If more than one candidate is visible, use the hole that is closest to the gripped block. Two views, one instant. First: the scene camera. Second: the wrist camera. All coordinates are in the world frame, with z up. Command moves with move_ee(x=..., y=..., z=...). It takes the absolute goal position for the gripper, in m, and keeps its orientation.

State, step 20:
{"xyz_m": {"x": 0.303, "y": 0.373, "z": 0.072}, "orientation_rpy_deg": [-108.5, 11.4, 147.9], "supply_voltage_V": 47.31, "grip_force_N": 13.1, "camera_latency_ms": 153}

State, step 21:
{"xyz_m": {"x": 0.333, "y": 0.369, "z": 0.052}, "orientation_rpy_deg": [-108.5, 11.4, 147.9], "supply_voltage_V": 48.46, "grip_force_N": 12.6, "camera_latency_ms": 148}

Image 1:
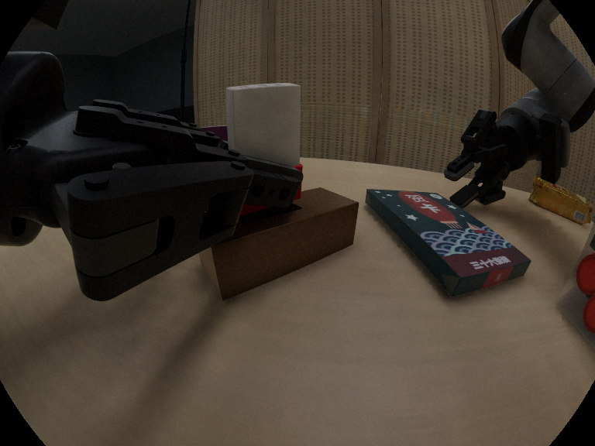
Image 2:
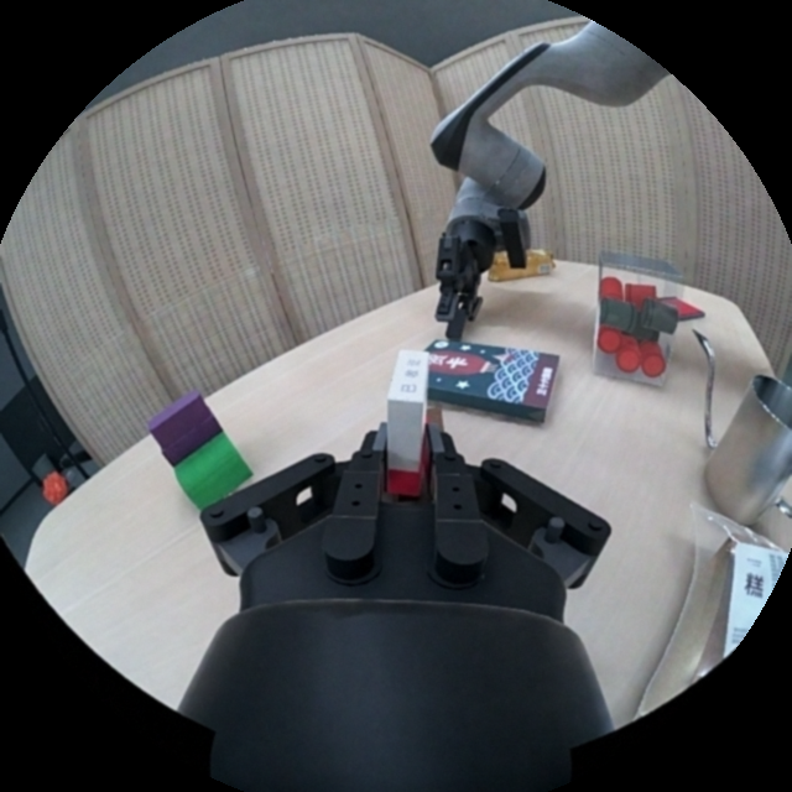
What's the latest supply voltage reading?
48.46 V
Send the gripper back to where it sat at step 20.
move_ee(x=0.303, y=0.373, z=0.072)
